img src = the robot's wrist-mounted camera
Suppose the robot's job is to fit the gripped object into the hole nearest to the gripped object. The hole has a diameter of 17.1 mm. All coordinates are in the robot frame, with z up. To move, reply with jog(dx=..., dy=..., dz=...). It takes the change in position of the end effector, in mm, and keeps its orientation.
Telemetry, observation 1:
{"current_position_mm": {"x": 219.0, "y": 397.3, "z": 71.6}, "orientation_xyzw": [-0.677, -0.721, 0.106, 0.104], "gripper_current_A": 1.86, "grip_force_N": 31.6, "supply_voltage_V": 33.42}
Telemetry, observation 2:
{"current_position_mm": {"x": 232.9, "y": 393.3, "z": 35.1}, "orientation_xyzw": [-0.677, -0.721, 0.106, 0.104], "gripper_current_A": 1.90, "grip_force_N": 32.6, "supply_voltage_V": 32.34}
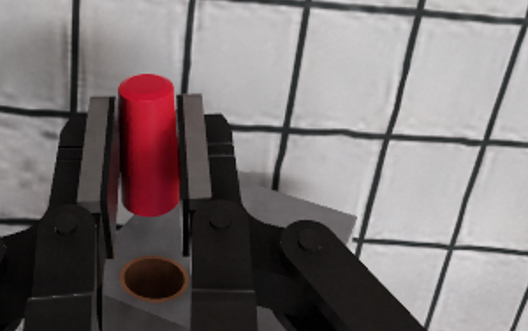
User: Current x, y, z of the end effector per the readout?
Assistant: {"x": 232.9, "y": 393.3, "z": 35.1}

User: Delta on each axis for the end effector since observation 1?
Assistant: {"x": 13.9, "y": -4.0, "z": -36.5}
